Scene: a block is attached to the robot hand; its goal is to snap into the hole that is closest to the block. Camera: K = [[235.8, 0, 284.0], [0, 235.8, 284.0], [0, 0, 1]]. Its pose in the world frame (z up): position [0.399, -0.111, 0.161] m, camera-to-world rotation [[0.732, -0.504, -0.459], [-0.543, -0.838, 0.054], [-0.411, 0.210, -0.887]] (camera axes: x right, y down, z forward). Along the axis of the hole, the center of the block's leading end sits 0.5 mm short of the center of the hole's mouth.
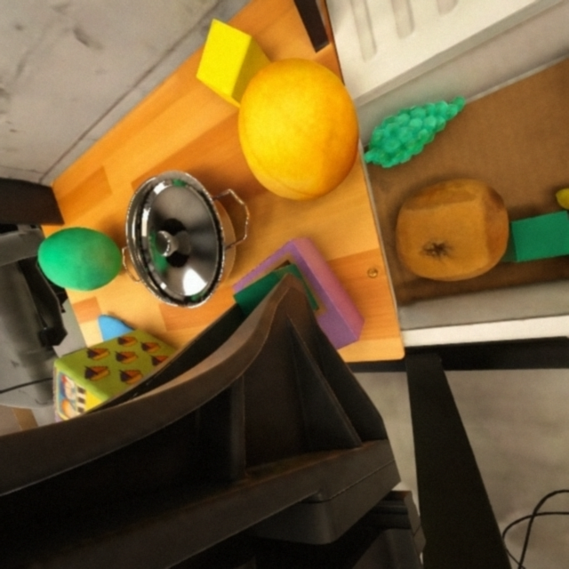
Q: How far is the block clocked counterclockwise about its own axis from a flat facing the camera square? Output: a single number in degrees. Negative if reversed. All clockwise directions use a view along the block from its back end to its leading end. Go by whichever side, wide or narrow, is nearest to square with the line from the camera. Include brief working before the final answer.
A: Across its leading end, its midline runs from [276, 273] to [298, 315]
Square to the camera, that would run from [274, 274] to [300, 314]
So it's rolled about 5° clockwise
So: -5
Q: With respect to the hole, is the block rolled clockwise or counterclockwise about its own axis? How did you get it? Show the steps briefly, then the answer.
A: Across its leading end, its midline runs from [276, 273] to [298, 315]
Matched to the hole, that would run from [274, 274] to [300, 314]
So it's rolled about 5° clockwise
So: clockwise
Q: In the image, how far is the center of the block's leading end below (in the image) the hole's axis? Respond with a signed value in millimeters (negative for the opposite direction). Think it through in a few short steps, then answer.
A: Leading end at [287, 294], hole at [282, 297]
Gap along the axis ≈ 0.5 mm
Pushed straight in, it lands at [287, 294]
Its miss has a component of 4.2 px up in the image
Scale that way ≈ 1.55 px/mm
Offset = 4.2 / 1.55 = 2.7 mm
So: -2.7
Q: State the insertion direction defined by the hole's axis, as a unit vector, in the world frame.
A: [0.00, 0.00, -1.00]
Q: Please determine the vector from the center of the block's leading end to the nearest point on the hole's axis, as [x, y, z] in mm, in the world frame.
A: [-4.5, 0.0, 0.0]
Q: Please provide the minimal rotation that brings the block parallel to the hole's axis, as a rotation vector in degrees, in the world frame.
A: [-1, 0, 0]
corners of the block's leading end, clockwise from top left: [258, 283], [295, 262], [318, 306], [280, 323]
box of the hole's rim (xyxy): [248, 259, 320, 333]
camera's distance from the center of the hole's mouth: 14.7 cm
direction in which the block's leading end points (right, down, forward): [0.41, -0.22, 0.89]
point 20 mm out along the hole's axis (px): [267, 307]
